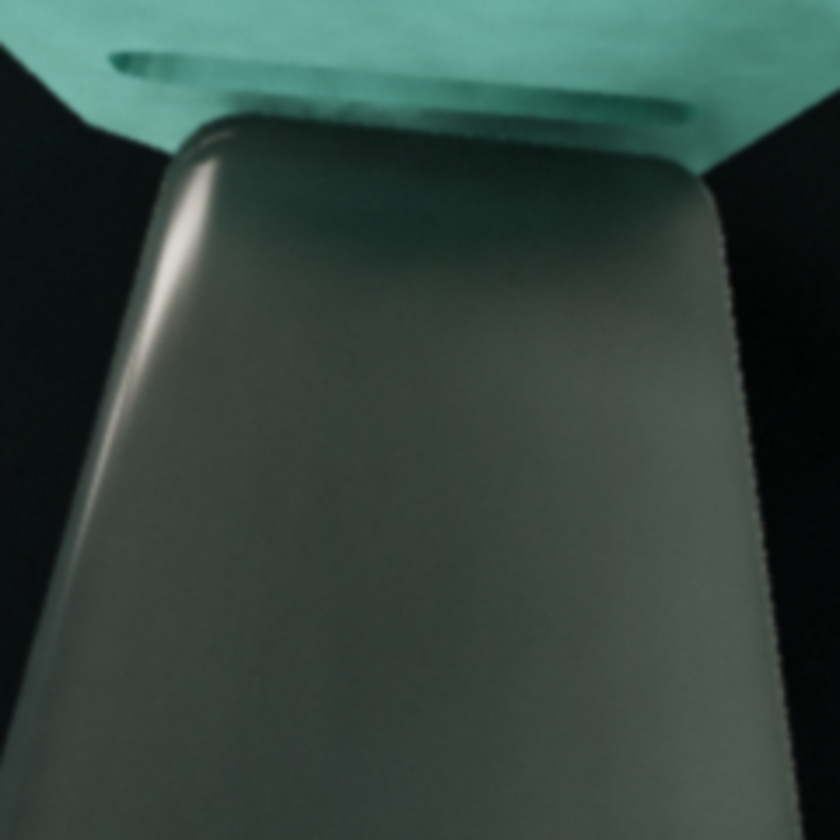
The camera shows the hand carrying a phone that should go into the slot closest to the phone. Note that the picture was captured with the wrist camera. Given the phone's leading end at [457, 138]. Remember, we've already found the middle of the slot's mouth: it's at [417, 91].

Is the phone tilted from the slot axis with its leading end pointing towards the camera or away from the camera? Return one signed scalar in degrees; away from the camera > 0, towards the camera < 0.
8
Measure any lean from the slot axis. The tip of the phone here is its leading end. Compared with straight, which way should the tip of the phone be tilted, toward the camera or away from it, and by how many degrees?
Toward the camera, 8°
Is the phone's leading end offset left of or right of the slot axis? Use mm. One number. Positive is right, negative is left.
5.0
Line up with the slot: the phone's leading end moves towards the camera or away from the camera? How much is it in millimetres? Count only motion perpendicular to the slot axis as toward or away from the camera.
Towards, 10.3 mm
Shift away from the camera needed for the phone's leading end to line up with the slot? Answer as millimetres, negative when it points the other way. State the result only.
-10.3
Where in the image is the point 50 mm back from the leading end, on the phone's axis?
[424, 677]
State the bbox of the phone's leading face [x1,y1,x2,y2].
[214, 102, 689, 170]
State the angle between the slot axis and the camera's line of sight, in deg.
71°
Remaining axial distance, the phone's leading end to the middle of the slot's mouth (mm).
2.0 mm
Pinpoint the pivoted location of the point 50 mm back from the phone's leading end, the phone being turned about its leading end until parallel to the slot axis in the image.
[422, 659]
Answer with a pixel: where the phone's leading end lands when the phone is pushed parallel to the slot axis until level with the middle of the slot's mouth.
[458, 122]
